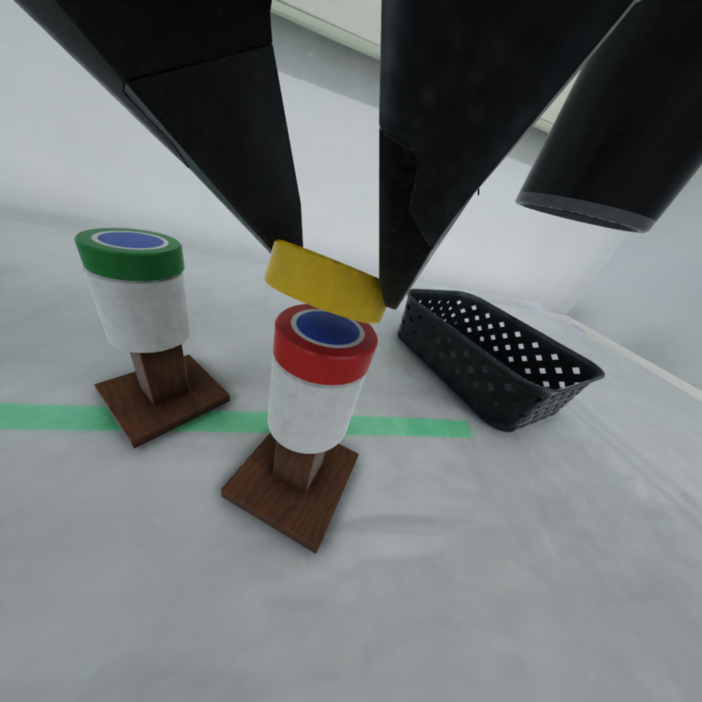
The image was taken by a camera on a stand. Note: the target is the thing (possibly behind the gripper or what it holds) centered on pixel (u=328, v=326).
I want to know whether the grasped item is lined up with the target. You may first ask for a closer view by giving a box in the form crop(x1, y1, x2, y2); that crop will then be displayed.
crop(230, 200, 460, 430)
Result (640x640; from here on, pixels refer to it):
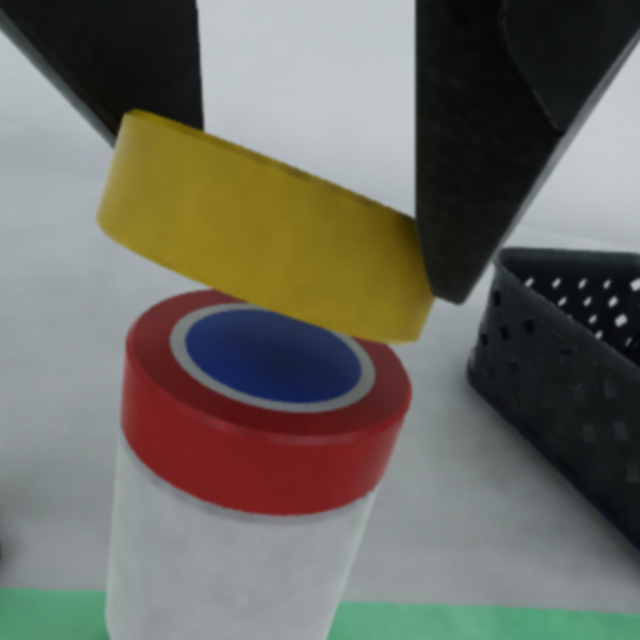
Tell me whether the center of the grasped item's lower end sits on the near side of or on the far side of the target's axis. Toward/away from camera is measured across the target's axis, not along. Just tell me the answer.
near side
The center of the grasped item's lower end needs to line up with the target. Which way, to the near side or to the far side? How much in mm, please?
6.9 mm to the far side
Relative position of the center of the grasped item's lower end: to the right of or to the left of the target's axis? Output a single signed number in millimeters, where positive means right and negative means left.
-3.4
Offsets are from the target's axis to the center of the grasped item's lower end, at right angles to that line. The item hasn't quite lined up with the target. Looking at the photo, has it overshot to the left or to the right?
It has overshot to the left.
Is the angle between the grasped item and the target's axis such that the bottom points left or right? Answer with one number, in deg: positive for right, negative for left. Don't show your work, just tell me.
-8.1
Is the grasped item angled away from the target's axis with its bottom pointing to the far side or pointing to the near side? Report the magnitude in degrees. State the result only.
17.7° to the near side
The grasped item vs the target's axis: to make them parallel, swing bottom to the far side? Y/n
yes
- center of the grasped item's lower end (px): (262, 283)
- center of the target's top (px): (275, 352)
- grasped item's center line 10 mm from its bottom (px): (290, 203)
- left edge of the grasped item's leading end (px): (99, 222)
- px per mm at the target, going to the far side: 3.5
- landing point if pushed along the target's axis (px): (245, 372)
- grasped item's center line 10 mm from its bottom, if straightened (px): (277, 203)
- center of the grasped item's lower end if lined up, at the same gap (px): (293, 268)
